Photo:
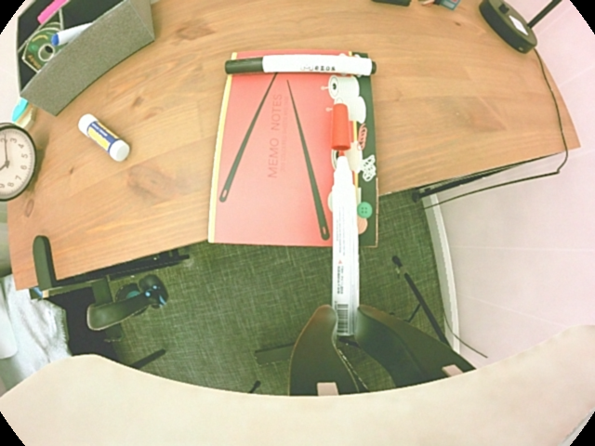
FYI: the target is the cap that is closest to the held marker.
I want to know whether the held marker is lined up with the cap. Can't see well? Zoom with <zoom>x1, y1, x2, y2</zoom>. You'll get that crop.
<zoom>300, 100, 400, 200</zoom>
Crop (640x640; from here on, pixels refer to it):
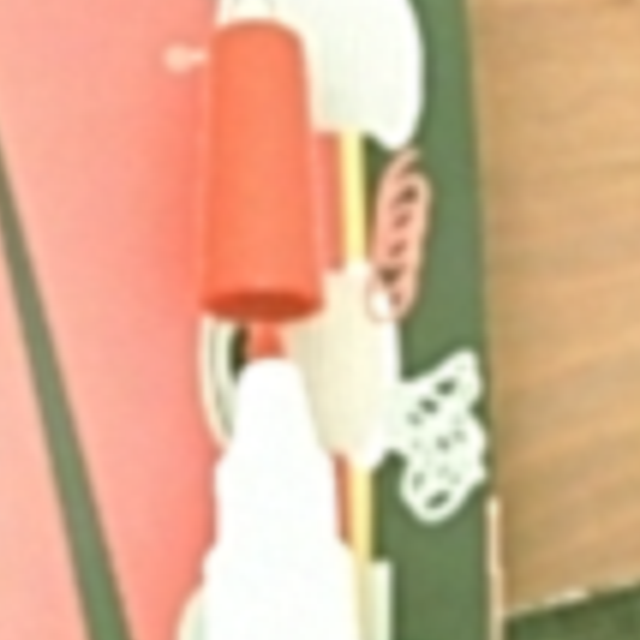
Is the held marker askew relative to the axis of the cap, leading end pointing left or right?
left
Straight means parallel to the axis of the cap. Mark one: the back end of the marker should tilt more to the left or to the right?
left
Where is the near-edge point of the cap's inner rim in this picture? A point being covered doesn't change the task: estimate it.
(261, 288)
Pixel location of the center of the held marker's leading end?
(266, 333)
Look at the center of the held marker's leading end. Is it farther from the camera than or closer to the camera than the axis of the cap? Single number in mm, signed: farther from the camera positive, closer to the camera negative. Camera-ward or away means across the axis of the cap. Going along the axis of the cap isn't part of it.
-1.9
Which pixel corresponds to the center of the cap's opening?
(261, 306)
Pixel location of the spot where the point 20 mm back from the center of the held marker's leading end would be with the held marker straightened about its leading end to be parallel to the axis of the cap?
(266, 503)
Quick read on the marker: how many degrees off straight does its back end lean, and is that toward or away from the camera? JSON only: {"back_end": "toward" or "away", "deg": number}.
{"back_end": "toward", "deg": 15}
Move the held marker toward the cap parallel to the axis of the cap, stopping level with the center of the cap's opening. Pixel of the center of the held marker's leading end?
(266, 300)
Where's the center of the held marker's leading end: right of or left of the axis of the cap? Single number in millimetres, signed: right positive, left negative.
0.5
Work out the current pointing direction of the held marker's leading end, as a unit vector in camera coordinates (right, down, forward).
[0.03, -0.96, 0.29]
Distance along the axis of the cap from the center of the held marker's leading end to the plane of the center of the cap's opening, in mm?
4.0 mm
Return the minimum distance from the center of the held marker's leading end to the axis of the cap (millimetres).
2.0
